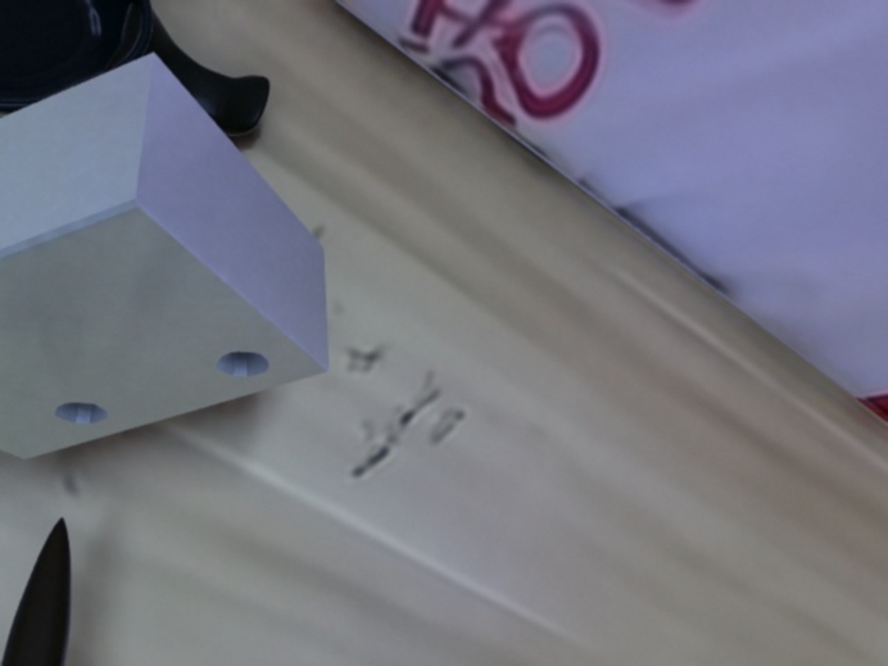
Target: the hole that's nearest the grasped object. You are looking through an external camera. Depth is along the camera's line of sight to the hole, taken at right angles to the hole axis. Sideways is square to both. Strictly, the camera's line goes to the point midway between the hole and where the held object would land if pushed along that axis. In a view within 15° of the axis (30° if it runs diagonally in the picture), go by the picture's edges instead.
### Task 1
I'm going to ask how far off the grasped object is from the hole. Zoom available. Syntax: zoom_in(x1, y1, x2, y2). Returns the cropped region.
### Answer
zoom_in(0, 380, 260, 640)
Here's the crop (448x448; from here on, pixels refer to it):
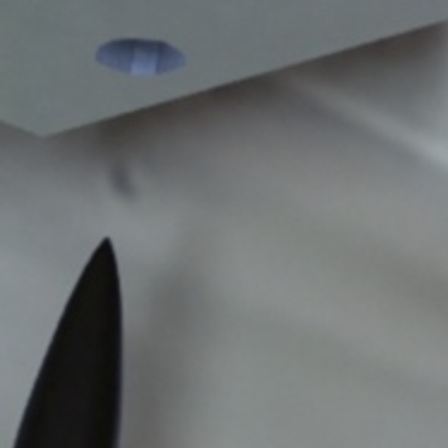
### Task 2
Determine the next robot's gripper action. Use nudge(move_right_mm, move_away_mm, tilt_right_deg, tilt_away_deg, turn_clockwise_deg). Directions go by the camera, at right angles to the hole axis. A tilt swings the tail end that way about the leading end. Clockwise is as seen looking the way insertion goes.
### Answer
nudge(0.6, -2.9, 2, 1, 0)
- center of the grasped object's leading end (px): [107, 238]
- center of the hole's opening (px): [140, 56]
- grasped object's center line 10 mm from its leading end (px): [86, 343]
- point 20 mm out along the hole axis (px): [112, 247]
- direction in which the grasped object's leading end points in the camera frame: [-0.09, -0.84, 0.54]
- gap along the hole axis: 18.2 mm
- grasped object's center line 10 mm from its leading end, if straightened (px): [91, 343]
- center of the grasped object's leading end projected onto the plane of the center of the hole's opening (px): [132, 68]
